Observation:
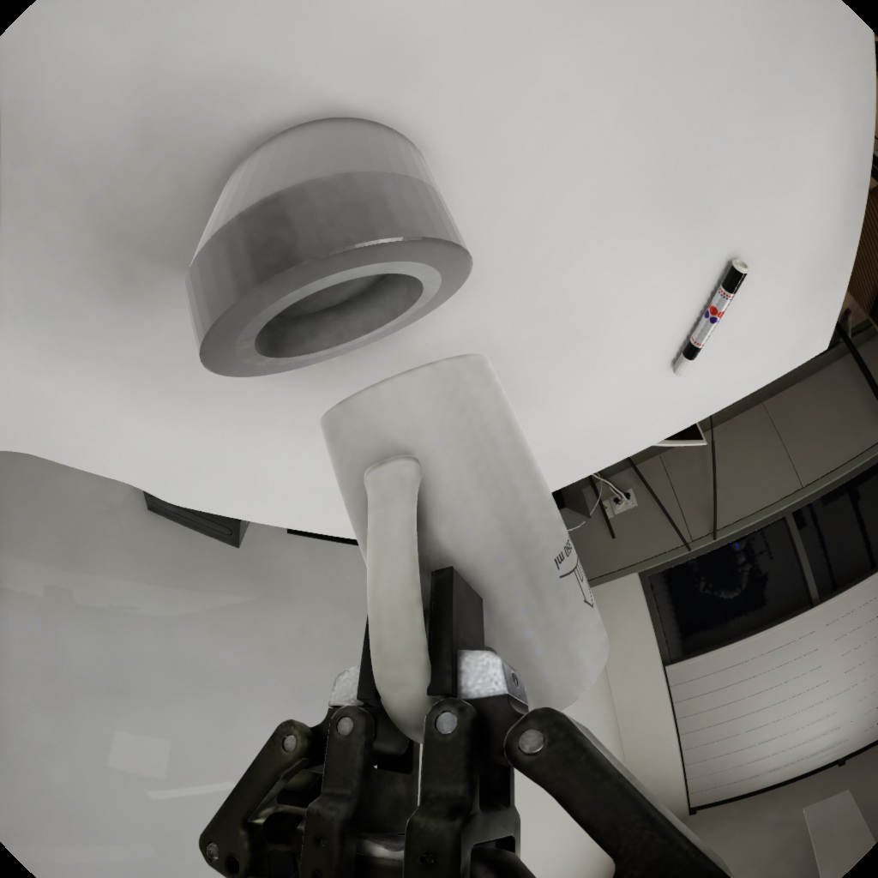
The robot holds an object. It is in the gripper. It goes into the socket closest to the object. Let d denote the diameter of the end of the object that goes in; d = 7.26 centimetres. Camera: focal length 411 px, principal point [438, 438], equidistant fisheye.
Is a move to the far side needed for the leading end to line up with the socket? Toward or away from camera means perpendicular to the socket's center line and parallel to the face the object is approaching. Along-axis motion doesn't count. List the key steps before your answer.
Leading end at [403, 389], socket at [340, 320]
Gap along the axis ≈ 37.1 mm
Pushed straight in, it lands at [370, 305]
Its miss has a component of 2.9 px to the near side
Scale that way ≈ 0.78 px/mm
Offset = 2.9 / 0.78 = 3.7 mm
=> yes
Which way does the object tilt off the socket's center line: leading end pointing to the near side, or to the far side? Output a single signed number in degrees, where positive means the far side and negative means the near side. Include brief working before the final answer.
Leading end at [403, 389]
50 mm back along its center line: [450, 509]
If it were straight, that would be at [450, 508]
The difference has a component of 1.0 px to the near side
At about 0.51 px/mm, that's 1.0 / 0.51 = 2.0 mm
Its tail end leans asin(2.0 / 50) = 2° that way, so its leading end points to the far side
=> 2
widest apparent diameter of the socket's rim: 179 px
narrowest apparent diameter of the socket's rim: 58 px
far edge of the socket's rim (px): [351, 340]
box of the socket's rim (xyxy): [254, 273, 423, 357]
